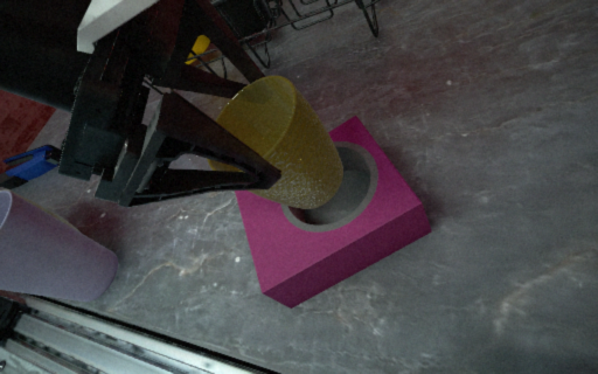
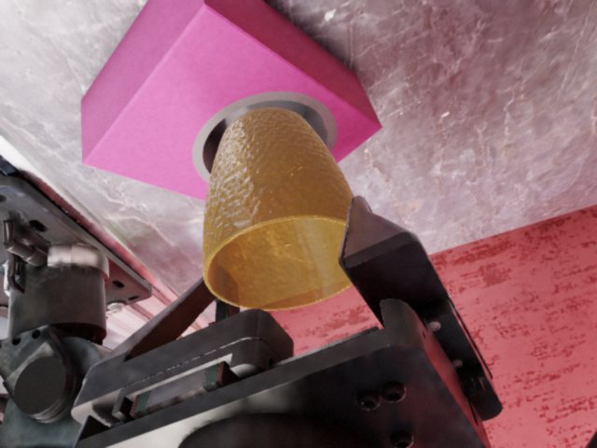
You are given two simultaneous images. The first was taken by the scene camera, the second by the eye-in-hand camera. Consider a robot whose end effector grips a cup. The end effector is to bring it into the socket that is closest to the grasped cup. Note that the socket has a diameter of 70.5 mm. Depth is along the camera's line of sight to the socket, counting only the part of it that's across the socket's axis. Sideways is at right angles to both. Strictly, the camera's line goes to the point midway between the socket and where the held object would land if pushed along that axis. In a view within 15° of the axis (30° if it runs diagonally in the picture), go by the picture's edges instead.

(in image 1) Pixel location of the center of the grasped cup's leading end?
(315, 180)
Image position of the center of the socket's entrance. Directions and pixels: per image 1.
(326, 183)
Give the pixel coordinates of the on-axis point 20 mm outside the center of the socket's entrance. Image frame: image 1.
(316, 169)
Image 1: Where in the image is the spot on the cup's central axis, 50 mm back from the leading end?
(276, 147)
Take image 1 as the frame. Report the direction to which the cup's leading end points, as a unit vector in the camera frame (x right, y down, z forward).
[0.56, 0.43, 0.71]
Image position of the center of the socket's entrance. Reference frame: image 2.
(267, 149)
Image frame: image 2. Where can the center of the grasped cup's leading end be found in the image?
(267, 144)
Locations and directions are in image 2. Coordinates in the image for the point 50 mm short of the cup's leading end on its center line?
(280, 216)
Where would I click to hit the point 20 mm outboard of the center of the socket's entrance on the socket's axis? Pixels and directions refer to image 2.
(275, 177)
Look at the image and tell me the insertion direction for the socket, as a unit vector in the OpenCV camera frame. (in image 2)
[-0.26, -0.83, 0.50]
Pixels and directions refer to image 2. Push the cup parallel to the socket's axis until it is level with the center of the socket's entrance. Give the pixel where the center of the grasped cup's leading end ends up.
(266, 139)
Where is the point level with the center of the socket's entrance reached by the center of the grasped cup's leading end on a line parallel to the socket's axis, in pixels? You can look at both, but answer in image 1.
(317, 182)
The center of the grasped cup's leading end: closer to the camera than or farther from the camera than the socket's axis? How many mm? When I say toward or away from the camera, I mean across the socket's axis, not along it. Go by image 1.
farther, 6.3 mm
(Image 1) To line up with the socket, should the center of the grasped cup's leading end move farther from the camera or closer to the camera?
closer
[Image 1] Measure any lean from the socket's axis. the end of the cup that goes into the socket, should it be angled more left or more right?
left
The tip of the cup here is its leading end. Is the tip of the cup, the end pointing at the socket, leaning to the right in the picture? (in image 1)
Yes
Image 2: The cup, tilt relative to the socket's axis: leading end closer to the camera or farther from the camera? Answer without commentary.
farther
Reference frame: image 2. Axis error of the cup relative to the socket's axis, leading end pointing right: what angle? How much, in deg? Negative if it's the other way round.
5
